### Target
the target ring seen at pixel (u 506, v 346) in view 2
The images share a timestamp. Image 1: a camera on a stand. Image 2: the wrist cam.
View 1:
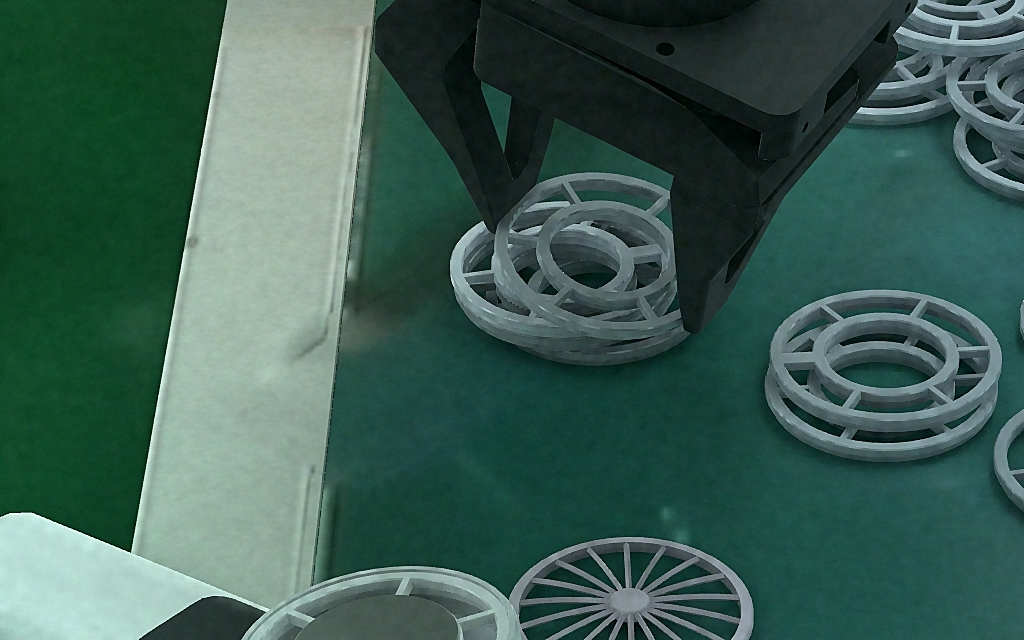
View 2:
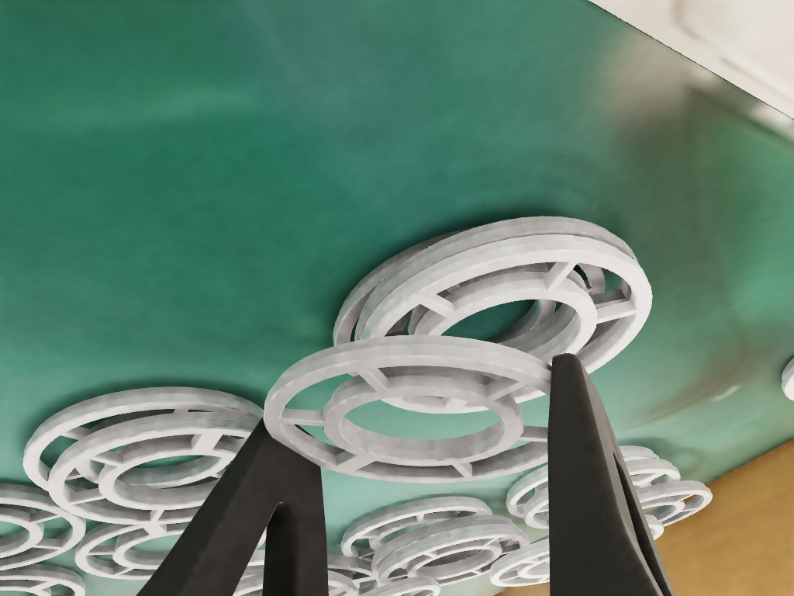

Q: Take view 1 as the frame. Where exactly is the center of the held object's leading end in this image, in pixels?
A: (606, 263)
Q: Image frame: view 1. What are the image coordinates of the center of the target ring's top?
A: (562, 260)
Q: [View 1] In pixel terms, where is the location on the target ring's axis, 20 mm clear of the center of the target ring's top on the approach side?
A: (560, 188)
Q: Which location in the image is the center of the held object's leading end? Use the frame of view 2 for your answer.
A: (422, 407)
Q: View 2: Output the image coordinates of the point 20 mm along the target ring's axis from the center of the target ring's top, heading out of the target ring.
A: (540, 452)
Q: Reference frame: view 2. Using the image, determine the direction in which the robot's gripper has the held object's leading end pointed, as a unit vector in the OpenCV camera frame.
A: [0.03, -0.84, 0.54]
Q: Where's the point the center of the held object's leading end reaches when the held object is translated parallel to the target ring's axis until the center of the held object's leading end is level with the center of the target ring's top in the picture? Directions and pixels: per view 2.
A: (413, 368)
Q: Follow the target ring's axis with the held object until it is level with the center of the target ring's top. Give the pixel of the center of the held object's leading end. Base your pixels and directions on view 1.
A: (607, 291)
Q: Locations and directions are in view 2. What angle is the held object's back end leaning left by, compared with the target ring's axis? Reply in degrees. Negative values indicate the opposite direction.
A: +13
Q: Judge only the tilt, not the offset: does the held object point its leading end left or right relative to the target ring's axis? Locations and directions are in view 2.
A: right
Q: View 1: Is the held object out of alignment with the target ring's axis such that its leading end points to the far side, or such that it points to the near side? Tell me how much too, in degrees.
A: 10° to the far side
